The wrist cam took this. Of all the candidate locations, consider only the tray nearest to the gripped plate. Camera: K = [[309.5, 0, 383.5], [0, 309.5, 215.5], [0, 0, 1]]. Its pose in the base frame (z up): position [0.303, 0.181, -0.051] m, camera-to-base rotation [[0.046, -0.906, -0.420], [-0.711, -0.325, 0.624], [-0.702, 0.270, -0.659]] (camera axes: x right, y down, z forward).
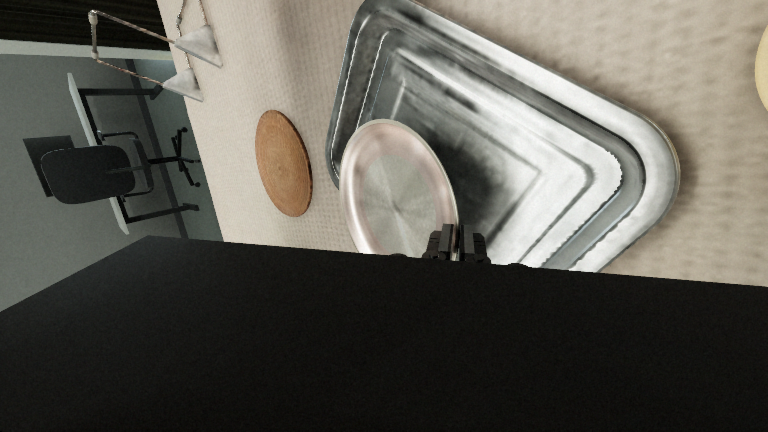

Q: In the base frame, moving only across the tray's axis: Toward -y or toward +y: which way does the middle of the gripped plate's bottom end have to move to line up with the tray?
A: -y
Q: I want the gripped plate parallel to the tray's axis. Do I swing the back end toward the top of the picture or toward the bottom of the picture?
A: Down
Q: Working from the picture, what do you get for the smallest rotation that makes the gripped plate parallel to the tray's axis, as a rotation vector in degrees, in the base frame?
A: [6, 1, 0]
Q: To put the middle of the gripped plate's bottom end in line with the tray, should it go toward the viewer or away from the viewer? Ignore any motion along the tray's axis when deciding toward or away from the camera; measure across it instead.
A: Toward
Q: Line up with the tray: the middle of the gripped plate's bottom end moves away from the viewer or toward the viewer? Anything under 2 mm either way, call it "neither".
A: Toward
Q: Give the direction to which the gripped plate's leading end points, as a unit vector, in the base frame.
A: [0.01, -0.10, -1.00]
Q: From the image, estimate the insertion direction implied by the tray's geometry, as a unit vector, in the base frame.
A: [0.00, 0.00, -1.00]
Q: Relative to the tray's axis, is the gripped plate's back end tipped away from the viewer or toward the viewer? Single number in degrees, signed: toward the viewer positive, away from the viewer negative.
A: -5.3
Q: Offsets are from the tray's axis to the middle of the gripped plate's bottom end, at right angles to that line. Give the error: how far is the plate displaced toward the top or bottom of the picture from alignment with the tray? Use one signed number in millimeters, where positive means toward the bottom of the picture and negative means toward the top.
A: +23 mm
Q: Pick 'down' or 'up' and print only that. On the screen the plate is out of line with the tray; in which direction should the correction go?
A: up
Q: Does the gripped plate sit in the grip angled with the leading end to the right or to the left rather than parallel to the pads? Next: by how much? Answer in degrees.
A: 36.9 degrees right
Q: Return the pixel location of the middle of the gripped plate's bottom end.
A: (395, 209)
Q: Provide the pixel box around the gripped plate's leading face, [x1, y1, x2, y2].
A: [357, 141, 447, 271]
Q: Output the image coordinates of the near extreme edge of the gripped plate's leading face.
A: (443, 196)
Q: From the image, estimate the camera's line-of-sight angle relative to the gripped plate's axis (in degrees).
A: 51.5
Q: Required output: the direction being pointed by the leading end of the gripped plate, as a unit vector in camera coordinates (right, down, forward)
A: [0.77, -0.25, 0.59]
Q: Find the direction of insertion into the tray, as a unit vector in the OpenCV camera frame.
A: [0.70, -0.27, 0.66]
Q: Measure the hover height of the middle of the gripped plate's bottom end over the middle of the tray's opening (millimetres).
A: 23
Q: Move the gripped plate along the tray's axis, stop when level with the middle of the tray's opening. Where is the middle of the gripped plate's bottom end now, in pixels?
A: (413, 202)
